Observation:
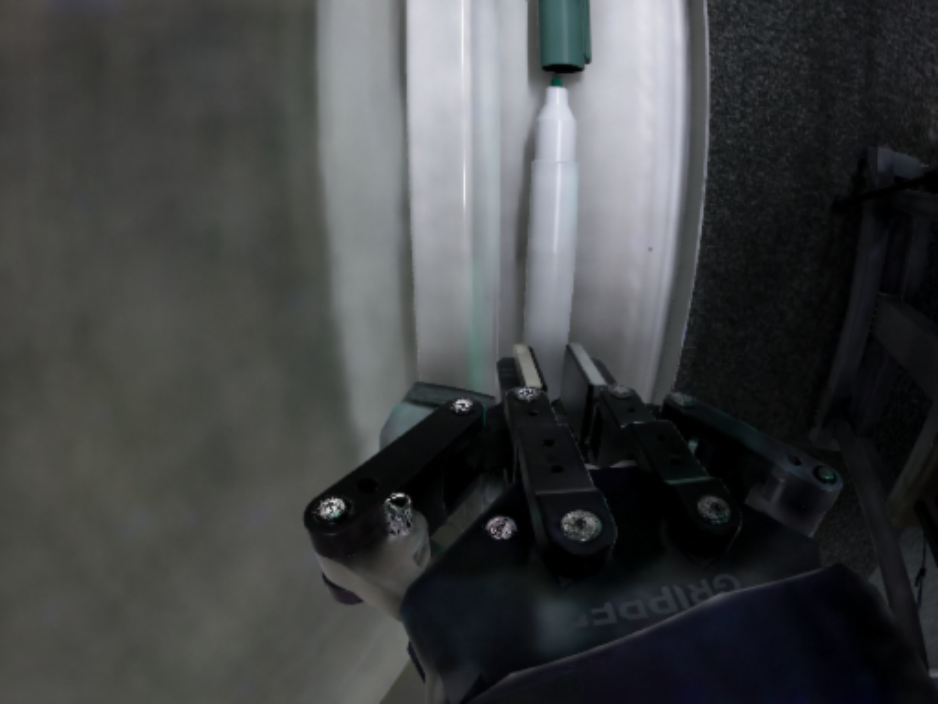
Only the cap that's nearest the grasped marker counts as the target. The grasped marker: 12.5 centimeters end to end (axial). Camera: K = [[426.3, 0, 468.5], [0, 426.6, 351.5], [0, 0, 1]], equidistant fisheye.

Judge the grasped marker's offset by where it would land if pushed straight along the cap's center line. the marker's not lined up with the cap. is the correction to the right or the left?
to the right
